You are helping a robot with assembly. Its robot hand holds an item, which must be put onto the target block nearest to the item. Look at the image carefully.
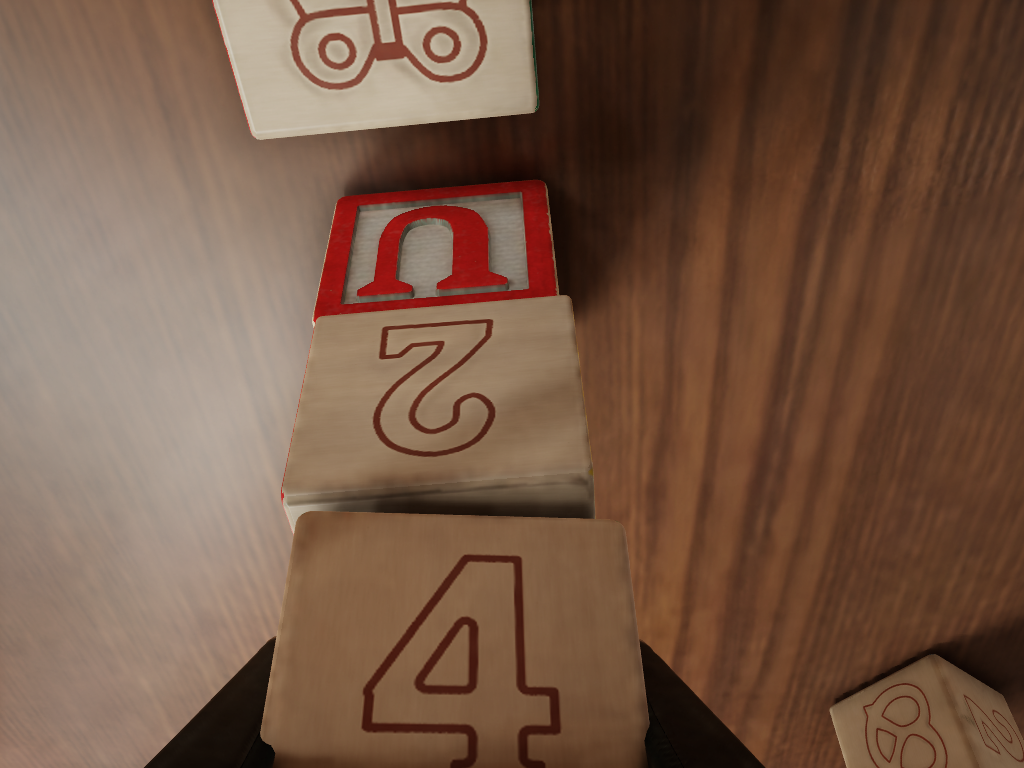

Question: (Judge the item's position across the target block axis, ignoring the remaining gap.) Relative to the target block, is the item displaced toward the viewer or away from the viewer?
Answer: Toward the viewer
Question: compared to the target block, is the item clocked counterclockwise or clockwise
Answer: clockwise
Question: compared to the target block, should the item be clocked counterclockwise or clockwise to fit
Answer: counterclockwise
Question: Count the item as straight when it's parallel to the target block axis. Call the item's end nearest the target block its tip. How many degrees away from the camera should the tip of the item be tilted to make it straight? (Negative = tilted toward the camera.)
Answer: 4°
